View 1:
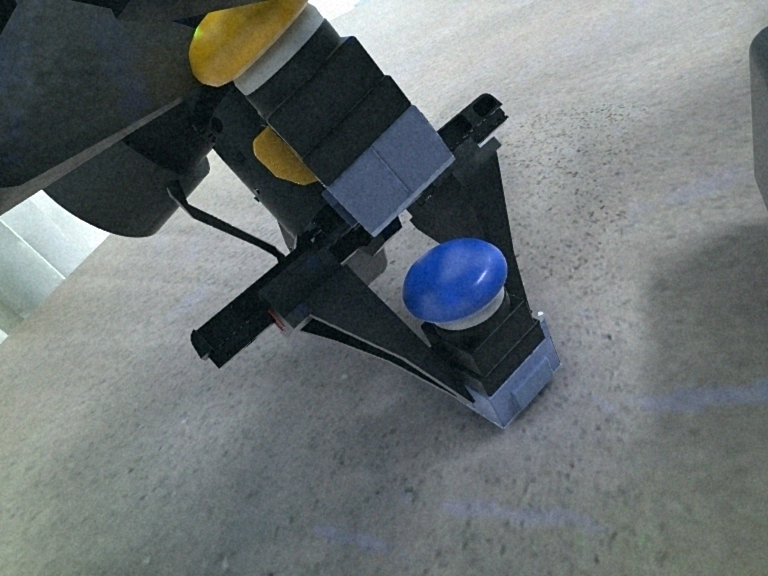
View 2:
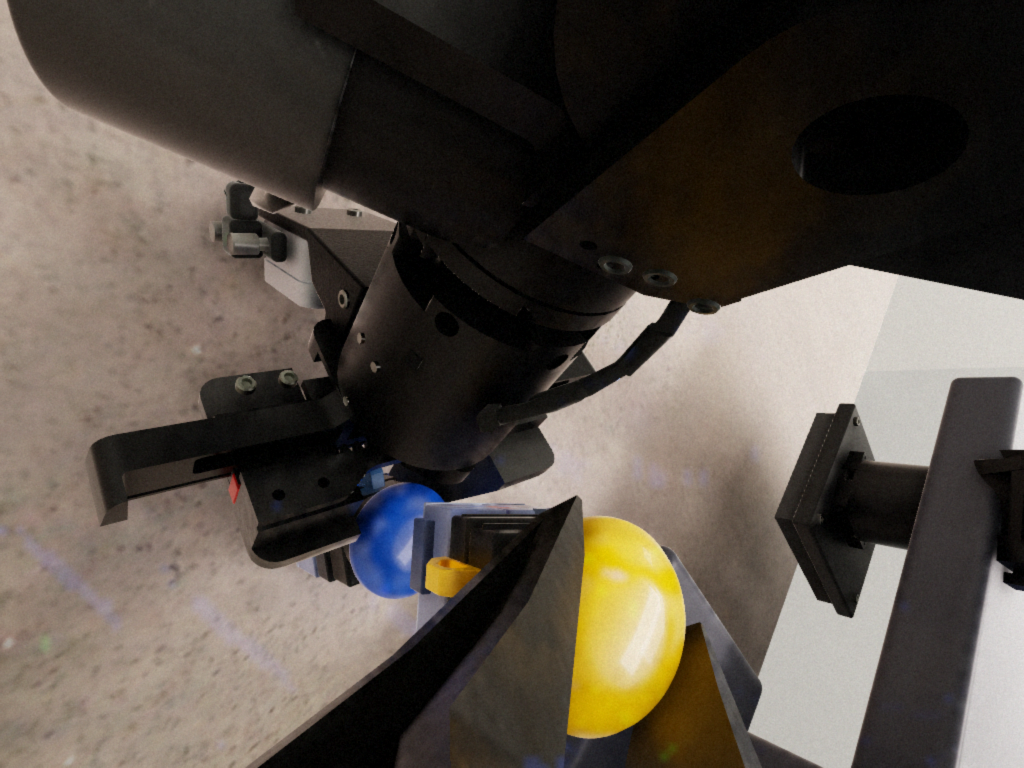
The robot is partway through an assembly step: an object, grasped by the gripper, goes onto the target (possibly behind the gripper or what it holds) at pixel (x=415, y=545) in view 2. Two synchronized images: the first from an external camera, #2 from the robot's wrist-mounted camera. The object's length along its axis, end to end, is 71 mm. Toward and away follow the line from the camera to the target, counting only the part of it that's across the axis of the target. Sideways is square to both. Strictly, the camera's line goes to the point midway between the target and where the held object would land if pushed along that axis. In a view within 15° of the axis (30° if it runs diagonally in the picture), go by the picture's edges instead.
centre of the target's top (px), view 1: (443, 262)
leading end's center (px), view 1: (391, 187)
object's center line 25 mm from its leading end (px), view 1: (340, 129)
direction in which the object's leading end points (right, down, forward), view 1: [0.62, 0.61, 0.49]
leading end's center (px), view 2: (468, 569)
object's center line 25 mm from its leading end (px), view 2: (508, 585)
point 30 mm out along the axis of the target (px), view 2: (466, 565)
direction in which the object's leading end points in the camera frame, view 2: [-0.49, 0.13, 0.86]
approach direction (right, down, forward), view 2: [-0.65, 0.02, 0.76]
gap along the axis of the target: 36.4 mm
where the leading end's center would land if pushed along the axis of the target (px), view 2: (405, 544)
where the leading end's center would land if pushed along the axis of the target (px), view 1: (433, 268)
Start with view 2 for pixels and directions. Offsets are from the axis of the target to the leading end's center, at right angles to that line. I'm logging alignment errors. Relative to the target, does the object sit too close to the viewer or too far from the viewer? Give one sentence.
It sits too close to the viewer.
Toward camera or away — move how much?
4.0 mm away from the camera.
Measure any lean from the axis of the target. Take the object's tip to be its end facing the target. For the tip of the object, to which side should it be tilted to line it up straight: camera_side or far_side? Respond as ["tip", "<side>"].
["tip", "camera_side"]
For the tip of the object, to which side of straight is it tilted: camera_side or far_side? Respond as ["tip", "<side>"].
["tip", "far_side"]
